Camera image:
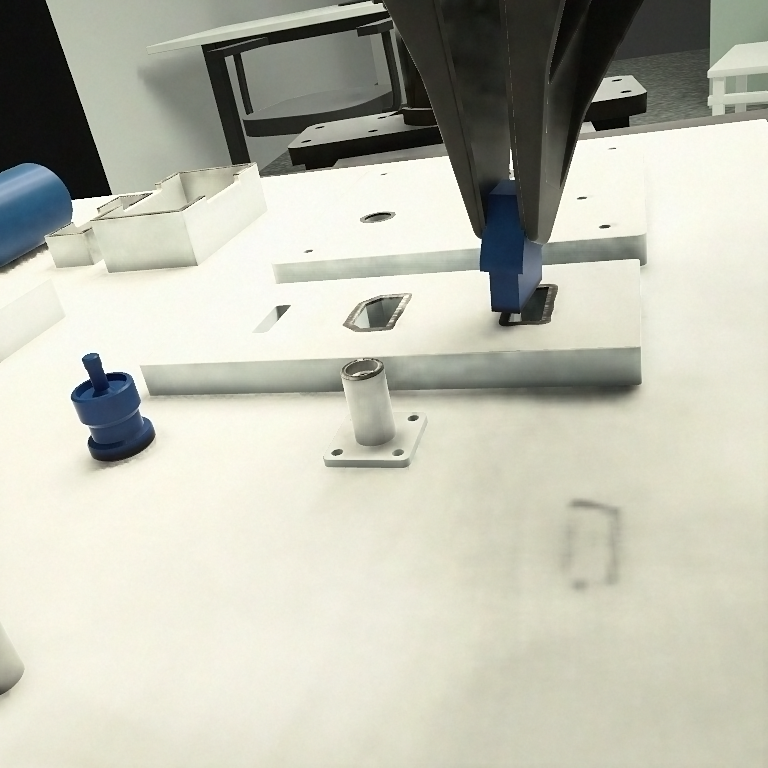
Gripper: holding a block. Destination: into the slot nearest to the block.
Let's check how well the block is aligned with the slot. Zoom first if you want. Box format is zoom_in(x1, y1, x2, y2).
zoom_in(400, 160, 600, 360)
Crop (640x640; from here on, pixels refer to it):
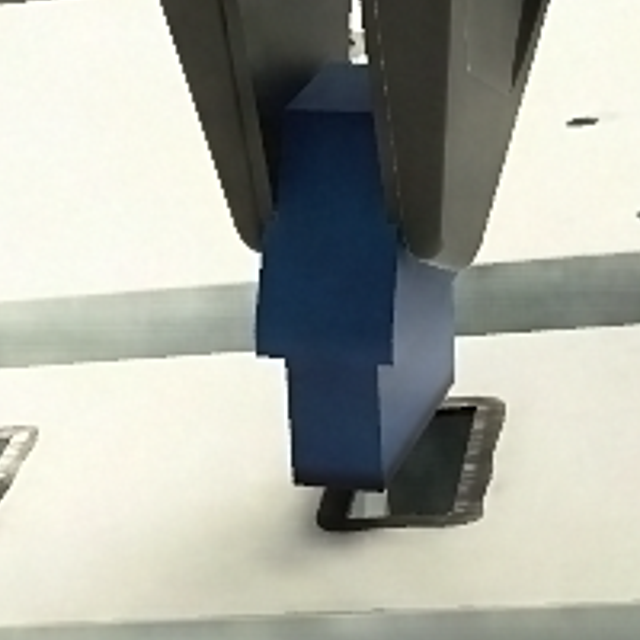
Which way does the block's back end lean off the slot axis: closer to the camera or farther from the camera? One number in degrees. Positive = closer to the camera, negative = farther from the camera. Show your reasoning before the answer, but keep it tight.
If it were straight, the block would be seen about 68° from end-on
It's seen about 64° from end-on
Its back end leans 68 - 64 = 4° closer to the camera, so its lower end points farther from the camera
So: 4
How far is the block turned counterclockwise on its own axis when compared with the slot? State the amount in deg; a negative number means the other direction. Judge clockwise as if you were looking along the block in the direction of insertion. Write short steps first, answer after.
Across its lower end, its midline runs from (332, 428) to (420, 435)
Matched to the slot, that would run from (331, 431) to (422, 431)
So it's rolled about 10° clockwise
So: -10
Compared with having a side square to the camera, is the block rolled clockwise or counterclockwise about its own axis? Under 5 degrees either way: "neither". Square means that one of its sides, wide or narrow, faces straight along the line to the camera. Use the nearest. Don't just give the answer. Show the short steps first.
Across its lower end, its midline runs from (332, 428) to (420, 435)
Square to the camera, that would run from (330, 434) to (422, 428)
So it's rolled about 18° clockwise
So: Clockwise
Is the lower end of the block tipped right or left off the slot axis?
Left
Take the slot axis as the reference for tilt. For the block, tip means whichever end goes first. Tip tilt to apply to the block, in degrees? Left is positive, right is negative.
-3°
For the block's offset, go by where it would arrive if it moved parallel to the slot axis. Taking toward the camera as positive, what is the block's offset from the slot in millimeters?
1.0 mm
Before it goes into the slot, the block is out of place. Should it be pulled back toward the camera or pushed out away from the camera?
Pushed out
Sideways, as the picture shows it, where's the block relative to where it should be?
Too far left
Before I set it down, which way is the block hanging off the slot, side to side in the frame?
Left
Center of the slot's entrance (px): (413, 460)
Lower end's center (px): (376, 431)
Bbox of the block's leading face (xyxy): [292, 375, 455, 492]
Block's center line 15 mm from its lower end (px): (367, 233)
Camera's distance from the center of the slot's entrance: 18.7 cm
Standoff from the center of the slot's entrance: 3.0 mm
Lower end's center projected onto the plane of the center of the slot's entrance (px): (380, 469)
